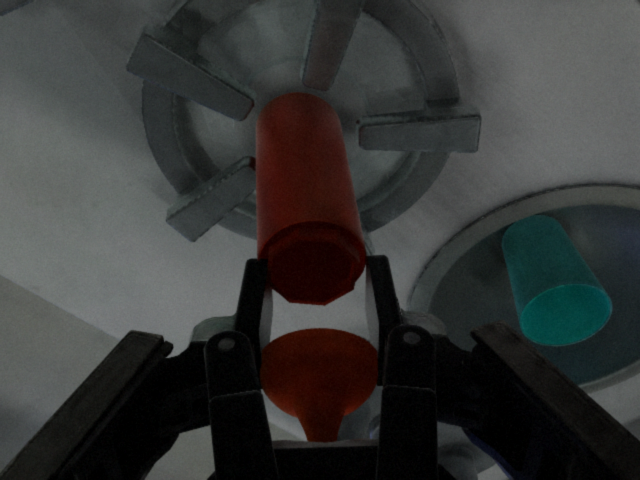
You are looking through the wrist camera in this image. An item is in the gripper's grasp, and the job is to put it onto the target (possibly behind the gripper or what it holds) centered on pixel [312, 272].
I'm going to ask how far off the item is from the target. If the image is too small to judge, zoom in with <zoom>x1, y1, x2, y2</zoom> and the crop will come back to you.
<zoom>150, 170, 440, 460</zoom>
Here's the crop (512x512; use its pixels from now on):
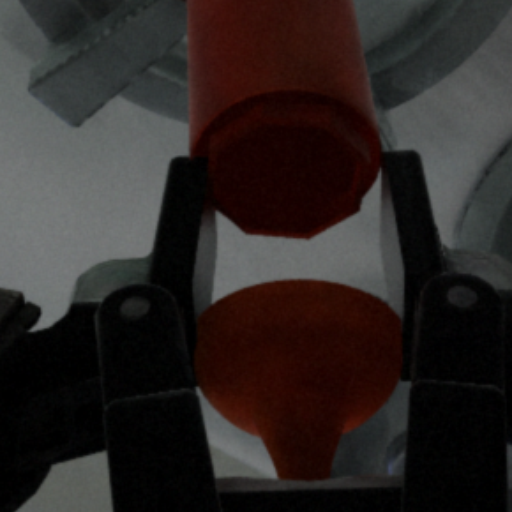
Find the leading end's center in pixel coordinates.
(297, 344)
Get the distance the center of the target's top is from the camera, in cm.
19.4 cm
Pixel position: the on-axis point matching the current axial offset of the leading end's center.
(286, 297)
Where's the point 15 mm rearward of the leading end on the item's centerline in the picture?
(297, 426)
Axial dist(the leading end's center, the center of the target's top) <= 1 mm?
No
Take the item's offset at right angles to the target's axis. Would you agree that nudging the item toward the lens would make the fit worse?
No
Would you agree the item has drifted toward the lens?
No
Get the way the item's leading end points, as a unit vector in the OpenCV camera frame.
[0.00, -0.69, 0.72]
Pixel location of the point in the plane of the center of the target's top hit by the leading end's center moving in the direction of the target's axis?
(296, 226)
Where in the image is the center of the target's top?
(286, 180)
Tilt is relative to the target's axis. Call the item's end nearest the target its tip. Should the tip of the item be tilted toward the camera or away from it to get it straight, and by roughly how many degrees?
Away from the camera, 4.6°
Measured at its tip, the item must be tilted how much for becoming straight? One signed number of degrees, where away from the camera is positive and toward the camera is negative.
+4.6°
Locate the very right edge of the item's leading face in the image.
(407, 344)
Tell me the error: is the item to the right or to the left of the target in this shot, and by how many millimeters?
To the right, 2 millimeters
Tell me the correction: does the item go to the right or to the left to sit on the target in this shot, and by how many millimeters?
To the left, 2 millimeters
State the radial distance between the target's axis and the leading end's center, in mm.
11
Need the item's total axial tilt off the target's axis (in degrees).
4.6
